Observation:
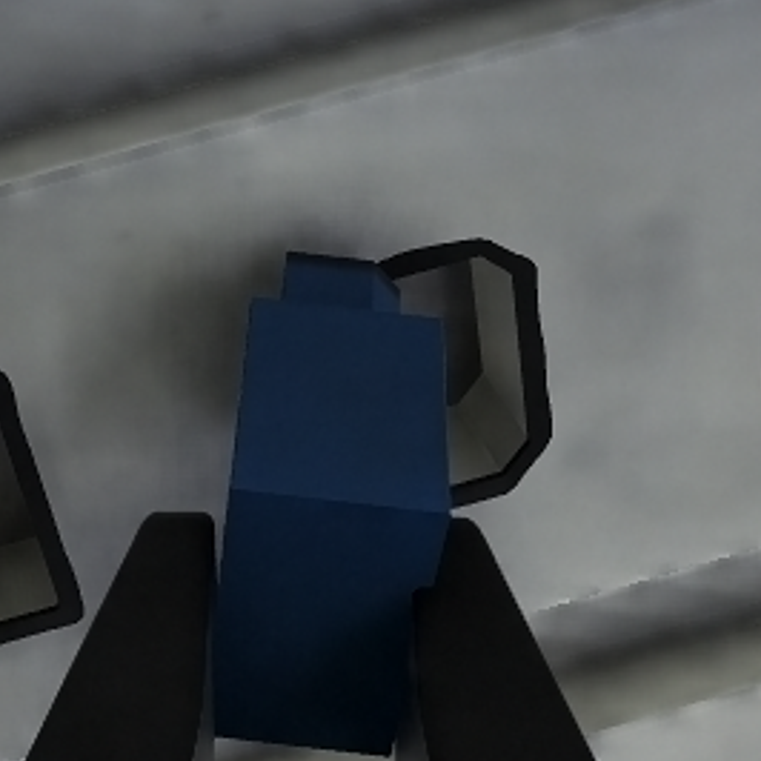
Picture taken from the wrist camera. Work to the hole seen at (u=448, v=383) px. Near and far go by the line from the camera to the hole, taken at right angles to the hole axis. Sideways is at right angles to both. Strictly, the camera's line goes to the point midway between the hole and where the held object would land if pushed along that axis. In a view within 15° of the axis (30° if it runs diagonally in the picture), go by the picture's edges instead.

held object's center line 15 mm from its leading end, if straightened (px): [389, 470]
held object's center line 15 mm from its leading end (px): [322, 499]
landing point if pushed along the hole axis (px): [318, 335]
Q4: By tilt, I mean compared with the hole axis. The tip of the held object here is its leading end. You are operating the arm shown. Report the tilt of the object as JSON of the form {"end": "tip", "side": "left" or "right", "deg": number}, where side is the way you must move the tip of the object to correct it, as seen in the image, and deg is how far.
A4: {"end": "tip", "side": "left", "deg": 18}
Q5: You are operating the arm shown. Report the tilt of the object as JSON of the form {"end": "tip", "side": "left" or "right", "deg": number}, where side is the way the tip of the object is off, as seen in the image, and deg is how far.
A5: {"end": "tip", "side": "right", "deg": 18}
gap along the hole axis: 3 mm
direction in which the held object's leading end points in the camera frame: [0.09, -0.68, 0.72]
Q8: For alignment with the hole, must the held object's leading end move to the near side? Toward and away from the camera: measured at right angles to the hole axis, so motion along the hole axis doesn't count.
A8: no
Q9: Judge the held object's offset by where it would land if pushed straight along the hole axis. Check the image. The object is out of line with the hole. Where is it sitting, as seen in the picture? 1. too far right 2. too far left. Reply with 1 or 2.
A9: 2
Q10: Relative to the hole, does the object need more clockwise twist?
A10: No.
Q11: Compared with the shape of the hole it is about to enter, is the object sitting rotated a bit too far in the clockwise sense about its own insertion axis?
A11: Yes
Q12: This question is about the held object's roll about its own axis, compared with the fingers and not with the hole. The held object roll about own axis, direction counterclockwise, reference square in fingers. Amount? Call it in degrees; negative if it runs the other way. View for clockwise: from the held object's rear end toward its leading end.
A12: -6
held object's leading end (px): [329, 356]
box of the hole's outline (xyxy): [352, 245, 534, 509]
